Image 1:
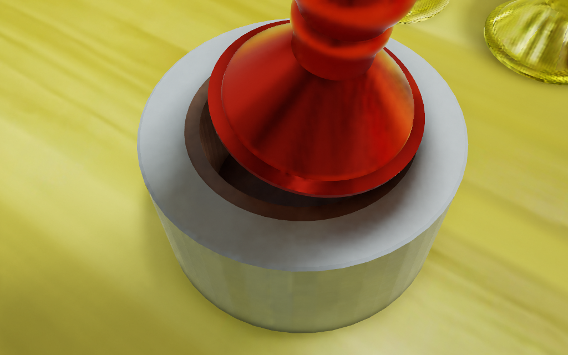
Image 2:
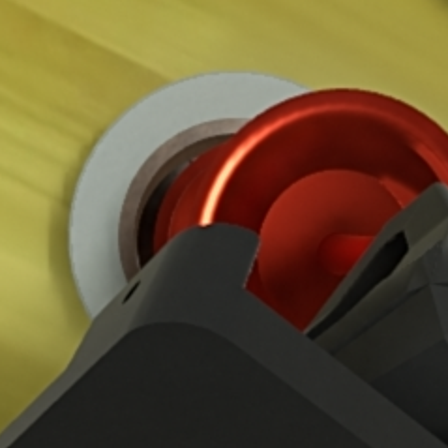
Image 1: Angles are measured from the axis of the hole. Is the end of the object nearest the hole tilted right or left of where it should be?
left
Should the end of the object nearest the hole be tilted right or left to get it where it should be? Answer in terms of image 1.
right
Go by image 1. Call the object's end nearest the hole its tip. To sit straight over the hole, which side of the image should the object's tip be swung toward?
Right
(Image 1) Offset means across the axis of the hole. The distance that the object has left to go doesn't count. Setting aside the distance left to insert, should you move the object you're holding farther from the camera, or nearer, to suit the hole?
Farther
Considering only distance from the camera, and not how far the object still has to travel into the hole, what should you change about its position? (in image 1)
Move it farther from the camera
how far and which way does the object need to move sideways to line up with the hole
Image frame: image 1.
4.8 mm left
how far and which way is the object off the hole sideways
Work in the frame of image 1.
4.8 mm right
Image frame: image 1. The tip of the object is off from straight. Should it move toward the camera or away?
toward
